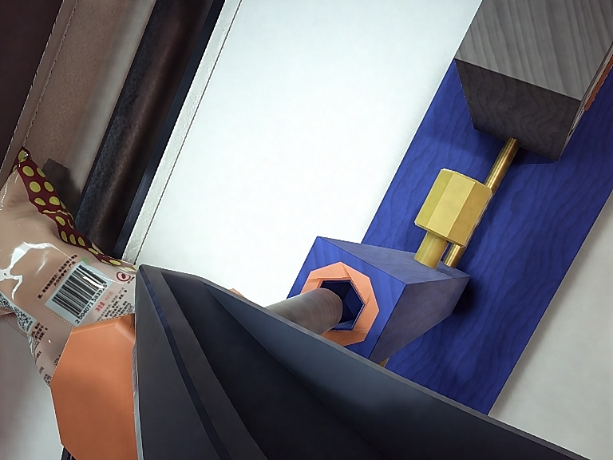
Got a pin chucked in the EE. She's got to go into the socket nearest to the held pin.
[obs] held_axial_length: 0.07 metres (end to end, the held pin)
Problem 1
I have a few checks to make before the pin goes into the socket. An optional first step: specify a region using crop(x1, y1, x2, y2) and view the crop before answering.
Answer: crop(290, 240, 400, 350)
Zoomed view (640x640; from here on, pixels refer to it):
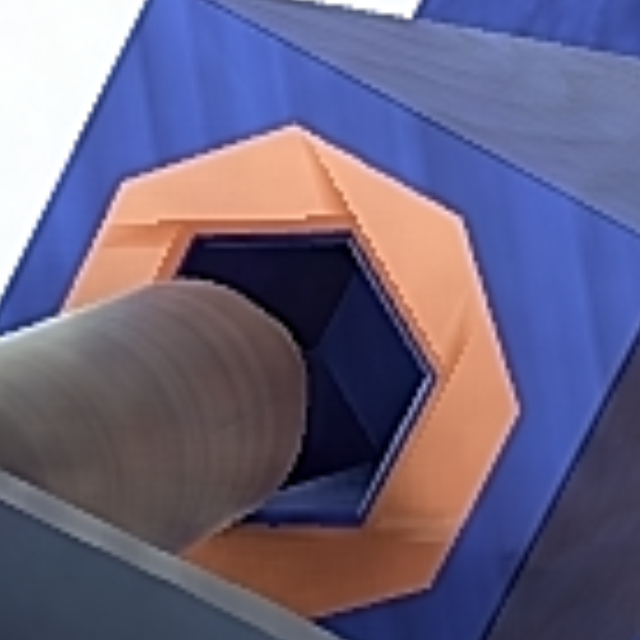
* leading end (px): (236, 380)
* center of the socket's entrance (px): (273, 378)
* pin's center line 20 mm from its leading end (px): (27, 476)
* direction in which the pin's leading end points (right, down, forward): [0.42, -0.03, 0.91]
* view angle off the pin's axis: 24 degrees
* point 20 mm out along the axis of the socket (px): (92, 412)
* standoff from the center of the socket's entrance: 2.3 mm
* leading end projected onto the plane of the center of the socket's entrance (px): (254, 377)
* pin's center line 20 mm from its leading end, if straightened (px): (47, 416)
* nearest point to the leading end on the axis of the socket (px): (255, 381)
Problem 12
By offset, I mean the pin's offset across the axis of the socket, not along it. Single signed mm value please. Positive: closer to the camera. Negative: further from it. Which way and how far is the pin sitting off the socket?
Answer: -0.8
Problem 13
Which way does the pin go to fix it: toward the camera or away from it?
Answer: Toward the camera, 0.8 mm.
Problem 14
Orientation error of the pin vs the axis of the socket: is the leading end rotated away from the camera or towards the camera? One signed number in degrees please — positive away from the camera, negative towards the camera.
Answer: -4
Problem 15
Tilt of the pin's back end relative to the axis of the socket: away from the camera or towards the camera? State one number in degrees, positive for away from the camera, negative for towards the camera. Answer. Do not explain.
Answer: 4
